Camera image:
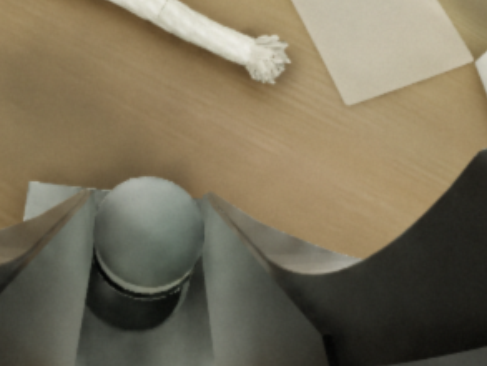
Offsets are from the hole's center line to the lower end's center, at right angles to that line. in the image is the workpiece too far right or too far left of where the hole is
too far right
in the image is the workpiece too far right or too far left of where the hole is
too far right
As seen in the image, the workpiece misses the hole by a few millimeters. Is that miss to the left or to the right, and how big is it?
To the right, 2.7 mm
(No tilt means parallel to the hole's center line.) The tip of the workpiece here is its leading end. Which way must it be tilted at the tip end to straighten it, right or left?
left
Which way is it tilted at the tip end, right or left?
right
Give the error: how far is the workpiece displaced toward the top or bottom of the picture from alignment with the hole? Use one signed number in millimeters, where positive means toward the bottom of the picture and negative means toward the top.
-7.9 mm
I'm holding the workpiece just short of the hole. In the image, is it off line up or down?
up
